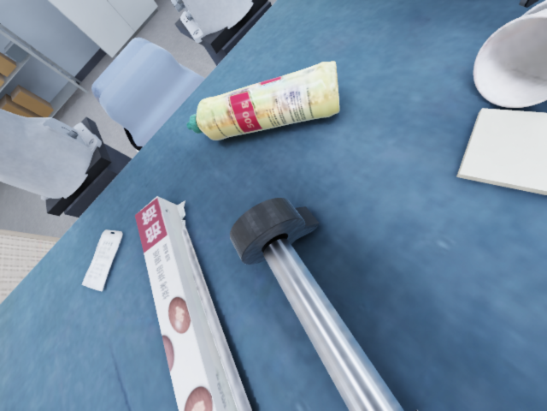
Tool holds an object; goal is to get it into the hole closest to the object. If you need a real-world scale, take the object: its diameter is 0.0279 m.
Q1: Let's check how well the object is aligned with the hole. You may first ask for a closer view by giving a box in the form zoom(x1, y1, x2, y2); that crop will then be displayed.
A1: zoom(230, 220, 360, 350)
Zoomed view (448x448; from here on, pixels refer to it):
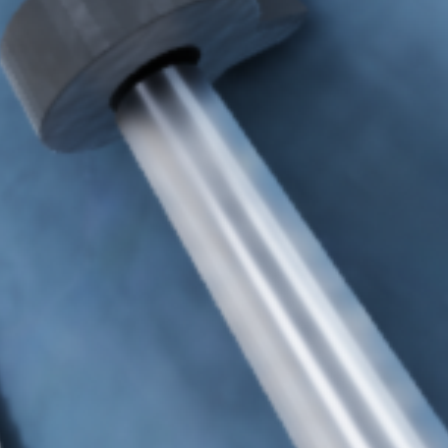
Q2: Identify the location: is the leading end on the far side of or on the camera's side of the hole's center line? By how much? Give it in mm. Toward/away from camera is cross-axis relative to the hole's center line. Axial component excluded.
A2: Unclear from this view: somewhere between 0 mm and 10 mm to the far side. A closer look or another angle would help.
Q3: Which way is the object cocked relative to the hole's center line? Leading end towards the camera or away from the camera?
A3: away
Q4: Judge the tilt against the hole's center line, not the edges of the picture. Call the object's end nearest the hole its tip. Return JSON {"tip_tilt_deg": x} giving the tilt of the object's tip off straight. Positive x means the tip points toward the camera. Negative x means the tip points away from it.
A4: {"tip_tilt_deg": -8}
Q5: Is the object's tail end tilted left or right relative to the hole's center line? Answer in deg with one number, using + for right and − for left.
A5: 0
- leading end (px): [159, 96]
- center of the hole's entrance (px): [156, 79]
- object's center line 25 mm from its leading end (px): [204, 170]
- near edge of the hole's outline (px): [145, 62]
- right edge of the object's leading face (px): [200, 69]
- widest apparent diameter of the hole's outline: 107 px
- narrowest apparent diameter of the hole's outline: 36 px
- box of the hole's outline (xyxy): [109, 45, 201, 112]
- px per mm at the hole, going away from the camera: 1.2
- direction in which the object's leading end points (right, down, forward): [-0.47, -0.65, 0.60]
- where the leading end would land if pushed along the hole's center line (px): [152, 85]
